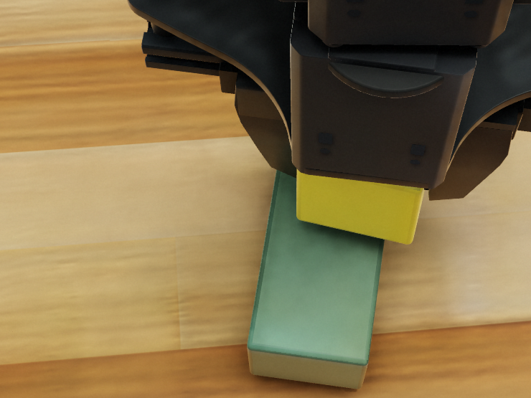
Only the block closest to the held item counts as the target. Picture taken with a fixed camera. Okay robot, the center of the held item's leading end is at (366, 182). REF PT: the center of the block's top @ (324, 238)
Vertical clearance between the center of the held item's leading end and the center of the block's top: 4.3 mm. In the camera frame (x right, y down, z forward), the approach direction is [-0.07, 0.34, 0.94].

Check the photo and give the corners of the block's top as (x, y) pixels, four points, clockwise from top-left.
(283, 119), (398, 135), (368, 365), (245, 348)
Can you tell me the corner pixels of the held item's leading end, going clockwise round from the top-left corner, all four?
(323, 121), (435, 145), (411, 247), (294, 221)
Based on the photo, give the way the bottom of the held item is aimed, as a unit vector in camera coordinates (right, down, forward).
[-0.07, 0.47, 0.88]
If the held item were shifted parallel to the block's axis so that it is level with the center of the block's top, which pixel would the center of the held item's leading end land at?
(365, 189)
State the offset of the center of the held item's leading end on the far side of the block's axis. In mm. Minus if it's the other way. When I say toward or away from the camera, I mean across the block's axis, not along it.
14.2
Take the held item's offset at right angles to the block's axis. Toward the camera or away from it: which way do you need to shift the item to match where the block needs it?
Toward
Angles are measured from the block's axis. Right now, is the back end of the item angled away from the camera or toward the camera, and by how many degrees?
Away from the camera, 8 degrees
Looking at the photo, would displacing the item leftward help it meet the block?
Yes
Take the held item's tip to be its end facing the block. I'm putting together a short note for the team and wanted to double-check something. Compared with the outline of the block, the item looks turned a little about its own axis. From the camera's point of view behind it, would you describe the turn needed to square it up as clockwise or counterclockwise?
Counterclockwise
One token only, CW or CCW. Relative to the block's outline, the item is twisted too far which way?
CW
